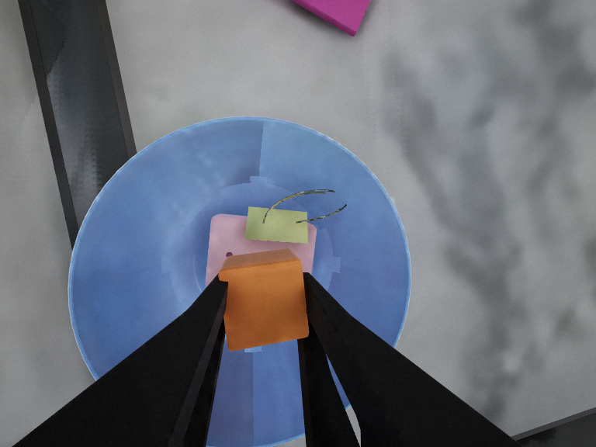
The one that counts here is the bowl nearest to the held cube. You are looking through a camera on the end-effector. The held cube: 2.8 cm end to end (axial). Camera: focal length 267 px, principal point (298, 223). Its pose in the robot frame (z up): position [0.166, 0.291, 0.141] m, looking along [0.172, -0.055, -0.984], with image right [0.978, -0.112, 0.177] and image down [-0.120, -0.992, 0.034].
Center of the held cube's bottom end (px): (262, 283)
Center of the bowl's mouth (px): (258, 286)
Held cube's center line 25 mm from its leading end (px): (265, 303)
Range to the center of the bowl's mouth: 12.2 cm
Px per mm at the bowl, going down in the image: 2.3
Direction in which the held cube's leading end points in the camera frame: [-0.17, -0.05, 0.98]
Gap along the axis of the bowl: 2 mm
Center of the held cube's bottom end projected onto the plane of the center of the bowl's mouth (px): (262, 281)
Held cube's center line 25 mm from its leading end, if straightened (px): (265, 301)
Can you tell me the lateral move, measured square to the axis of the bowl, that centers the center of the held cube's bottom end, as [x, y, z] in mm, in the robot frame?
[-1.7, -1.9, 0.0]
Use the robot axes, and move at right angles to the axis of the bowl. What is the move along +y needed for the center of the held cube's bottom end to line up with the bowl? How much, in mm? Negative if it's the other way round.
-2
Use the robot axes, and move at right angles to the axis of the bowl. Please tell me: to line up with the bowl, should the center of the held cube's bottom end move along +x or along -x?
-x
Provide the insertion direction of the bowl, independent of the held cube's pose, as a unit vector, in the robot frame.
[0.00, 0.00, -1.00]
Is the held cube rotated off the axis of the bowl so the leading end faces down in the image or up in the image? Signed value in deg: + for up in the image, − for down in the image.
1
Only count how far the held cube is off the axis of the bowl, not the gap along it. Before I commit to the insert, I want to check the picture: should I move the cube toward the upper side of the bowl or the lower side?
Move it toward the lower side in the picture.
